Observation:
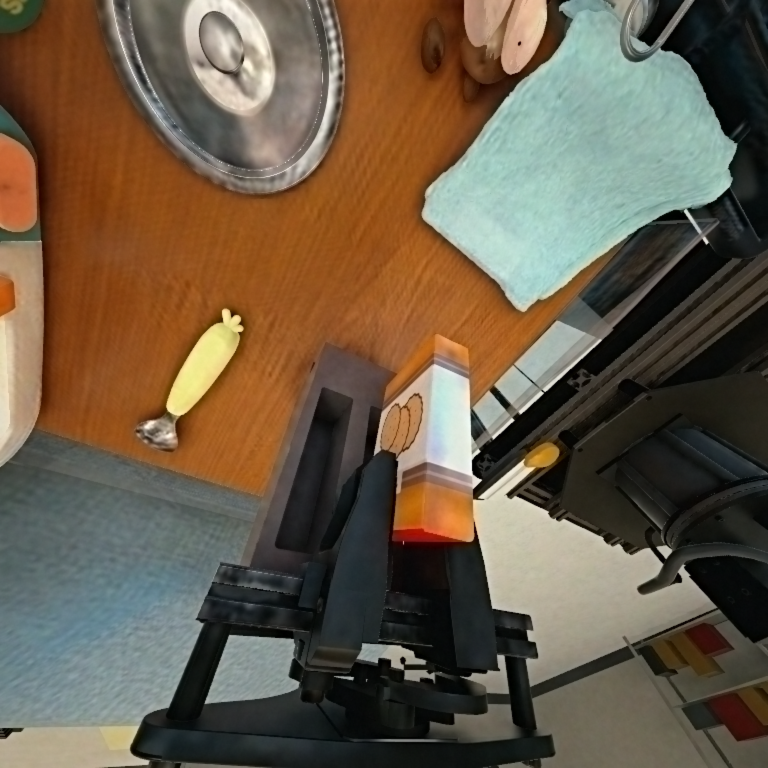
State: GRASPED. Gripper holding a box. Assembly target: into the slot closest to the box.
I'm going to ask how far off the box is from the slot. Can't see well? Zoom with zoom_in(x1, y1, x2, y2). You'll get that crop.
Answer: zoom_in(240, 300, 590, 650)
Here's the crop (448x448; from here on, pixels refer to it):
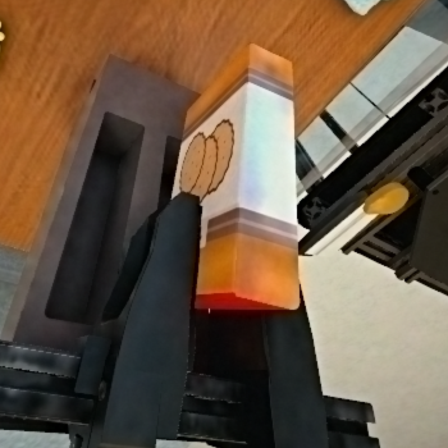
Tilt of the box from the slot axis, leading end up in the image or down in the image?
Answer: Up
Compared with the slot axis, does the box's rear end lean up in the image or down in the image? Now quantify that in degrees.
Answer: 4 degrees down
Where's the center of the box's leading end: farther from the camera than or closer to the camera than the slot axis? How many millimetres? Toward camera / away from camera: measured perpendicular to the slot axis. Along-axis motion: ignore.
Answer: 7 mm farther
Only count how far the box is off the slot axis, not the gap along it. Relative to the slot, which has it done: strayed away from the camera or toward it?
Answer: away
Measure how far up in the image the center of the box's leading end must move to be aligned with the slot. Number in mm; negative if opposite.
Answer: -4
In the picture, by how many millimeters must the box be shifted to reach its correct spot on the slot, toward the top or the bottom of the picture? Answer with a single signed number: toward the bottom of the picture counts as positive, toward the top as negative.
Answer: +4 mm
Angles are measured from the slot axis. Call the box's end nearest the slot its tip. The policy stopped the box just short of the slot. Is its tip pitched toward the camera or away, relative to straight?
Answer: Its tip is pitched away from the camera.
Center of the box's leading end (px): (192, 195)
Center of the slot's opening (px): (178, 220)
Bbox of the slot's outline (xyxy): [140, 134, 202, 343]
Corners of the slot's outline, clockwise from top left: (166, 134), (202, 148), (194, 343), (140, 333)
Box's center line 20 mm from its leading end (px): (218, 179)
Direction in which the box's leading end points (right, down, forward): [-0.41, 0.46, 0.78]
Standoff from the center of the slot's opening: 7 mm
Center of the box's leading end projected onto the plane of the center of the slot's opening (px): (184, 201)
